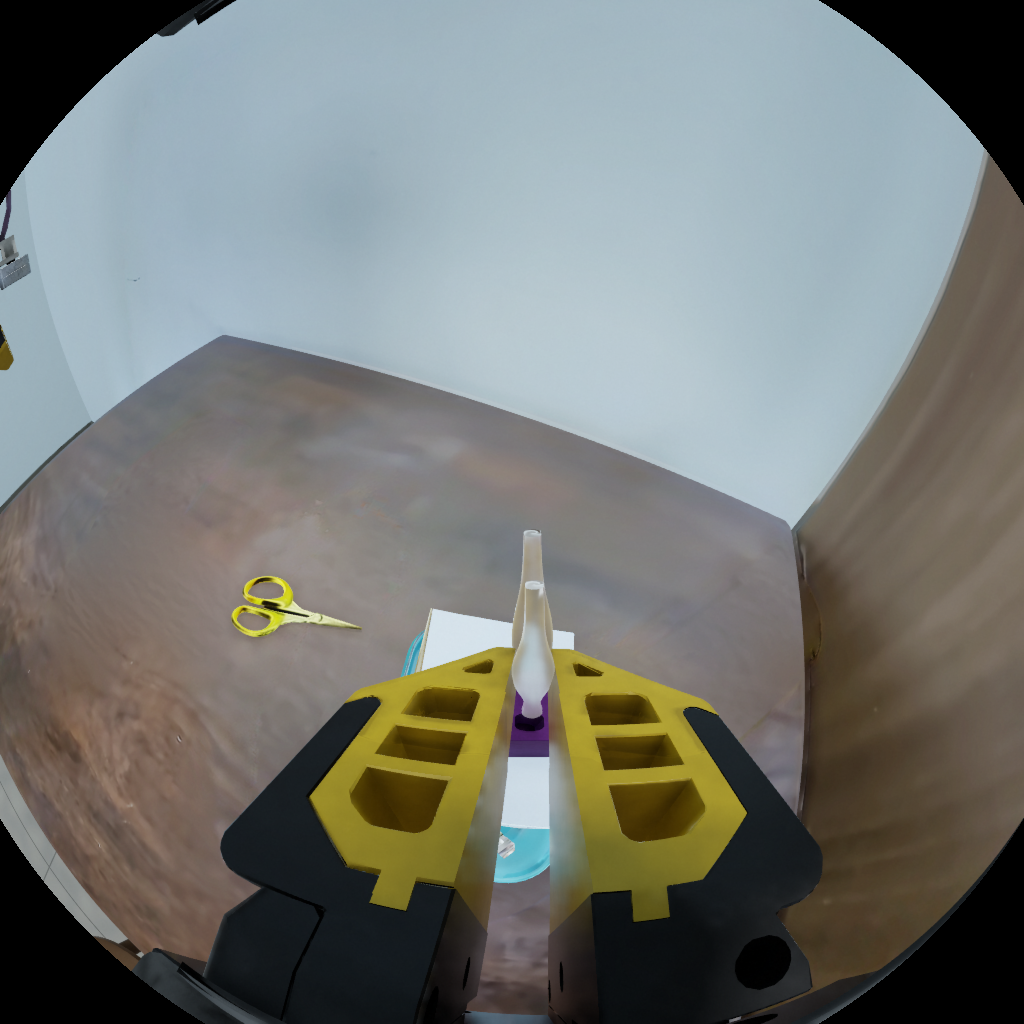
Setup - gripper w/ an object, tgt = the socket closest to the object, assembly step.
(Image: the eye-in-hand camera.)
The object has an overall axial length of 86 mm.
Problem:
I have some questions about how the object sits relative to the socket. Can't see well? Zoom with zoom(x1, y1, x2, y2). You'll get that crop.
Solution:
zoom(490, 650, 590, 750)
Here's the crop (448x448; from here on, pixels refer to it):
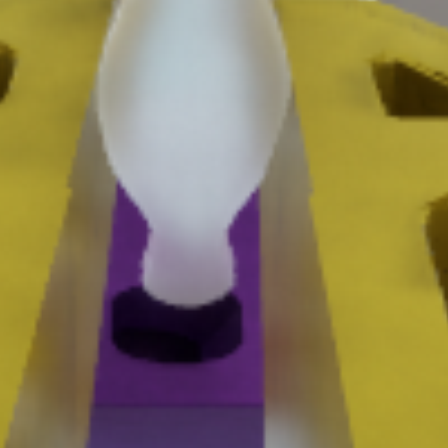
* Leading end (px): (188, 290)
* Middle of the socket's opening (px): (177, 322)
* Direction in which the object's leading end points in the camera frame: [0.04, 0.67, 0.74]
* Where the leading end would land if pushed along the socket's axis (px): (180, 300)
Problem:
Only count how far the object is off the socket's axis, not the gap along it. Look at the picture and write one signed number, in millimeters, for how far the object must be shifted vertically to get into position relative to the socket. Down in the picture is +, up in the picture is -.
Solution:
+1.7 mm
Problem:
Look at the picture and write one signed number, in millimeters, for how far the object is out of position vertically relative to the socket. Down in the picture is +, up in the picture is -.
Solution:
-1.7 mm
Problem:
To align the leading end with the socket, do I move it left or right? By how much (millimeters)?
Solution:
0.3 mm left
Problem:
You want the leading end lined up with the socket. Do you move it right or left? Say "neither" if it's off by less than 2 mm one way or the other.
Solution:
neither
